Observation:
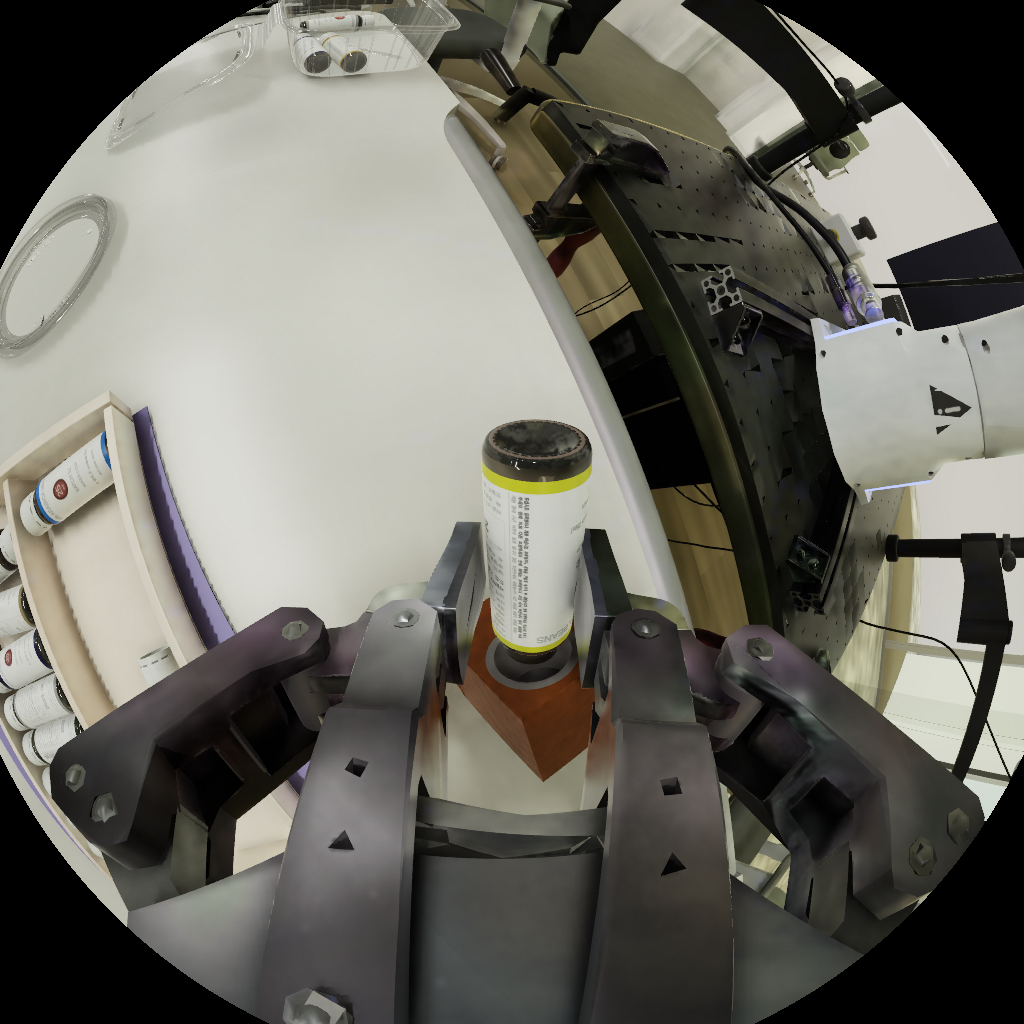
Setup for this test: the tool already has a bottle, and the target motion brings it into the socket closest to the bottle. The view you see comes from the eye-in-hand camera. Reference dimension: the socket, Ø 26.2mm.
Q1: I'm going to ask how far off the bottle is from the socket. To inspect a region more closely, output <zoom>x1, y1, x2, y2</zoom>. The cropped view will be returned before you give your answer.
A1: <zoom>320, 390, 730, 800</zoom>
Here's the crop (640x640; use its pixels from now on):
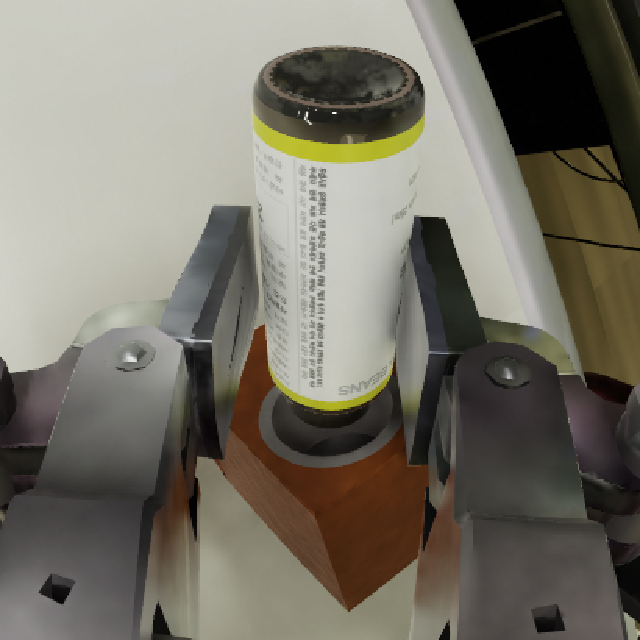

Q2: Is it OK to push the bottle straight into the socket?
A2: Not yet. Tilt the bottle's rear end 9 degrees left and 10 degrees away from the camera, pivoting on its leading end. Then push it straight in.
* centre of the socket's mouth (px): (331, 408)
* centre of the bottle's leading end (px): (329, 392)
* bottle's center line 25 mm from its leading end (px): (332, 309)
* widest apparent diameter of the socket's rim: 123 px
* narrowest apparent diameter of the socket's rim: 87 px
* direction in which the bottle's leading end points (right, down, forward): [0.01, 0.82, 0.57]
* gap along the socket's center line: 5.4 mm
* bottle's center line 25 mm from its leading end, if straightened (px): (307, 298)
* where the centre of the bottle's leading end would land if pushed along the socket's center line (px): (333, 409)
